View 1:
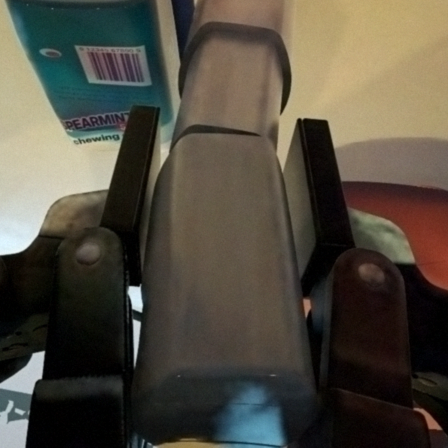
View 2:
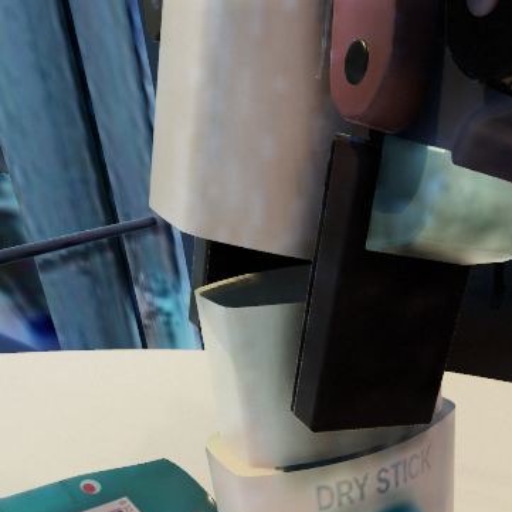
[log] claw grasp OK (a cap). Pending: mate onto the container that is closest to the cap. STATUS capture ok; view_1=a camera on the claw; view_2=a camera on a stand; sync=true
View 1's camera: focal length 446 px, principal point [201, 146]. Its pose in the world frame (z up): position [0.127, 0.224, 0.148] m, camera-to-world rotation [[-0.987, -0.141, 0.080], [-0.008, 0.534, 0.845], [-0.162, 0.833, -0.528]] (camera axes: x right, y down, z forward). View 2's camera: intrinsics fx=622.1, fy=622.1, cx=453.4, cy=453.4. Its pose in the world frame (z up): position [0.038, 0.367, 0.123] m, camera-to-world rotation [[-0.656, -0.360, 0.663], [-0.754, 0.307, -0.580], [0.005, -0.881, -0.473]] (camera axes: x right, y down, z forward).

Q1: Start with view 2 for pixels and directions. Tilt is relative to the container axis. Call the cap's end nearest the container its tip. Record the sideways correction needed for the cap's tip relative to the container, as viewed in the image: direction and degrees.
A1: Right, 16°
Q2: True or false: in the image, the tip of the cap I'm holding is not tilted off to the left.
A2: False
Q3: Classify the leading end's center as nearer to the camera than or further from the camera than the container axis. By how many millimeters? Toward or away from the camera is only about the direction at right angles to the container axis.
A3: 1 mm nearer
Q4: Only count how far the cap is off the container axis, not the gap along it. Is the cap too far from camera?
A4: No
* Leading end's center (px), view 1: [217, 206]
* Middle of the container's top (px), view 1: [219, 178]
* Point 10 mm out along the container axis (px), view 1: [213, 218]
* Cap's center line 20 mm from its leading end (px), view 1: [218, 289]
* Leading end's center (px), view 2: [313, 240]
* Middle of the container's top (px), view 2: [326, 278]
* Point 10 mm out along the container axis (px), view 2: [320, 214]
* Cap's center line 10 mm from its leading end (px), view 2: [325, 174]
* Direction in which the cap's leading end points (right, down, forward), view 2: [-0.27, 0.86, 0.42]
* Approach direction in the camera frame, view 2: [-0.01, 0.88, 0.47]
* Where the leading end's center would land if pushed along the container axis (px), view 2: [317, 280]
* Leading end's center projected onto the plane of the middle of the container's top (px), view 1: [221, 182]
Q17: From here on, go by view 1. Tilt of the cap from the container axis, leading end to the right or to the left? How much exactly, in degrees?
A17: 8° left
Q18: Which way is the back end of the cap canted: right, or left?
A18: It's canted right.
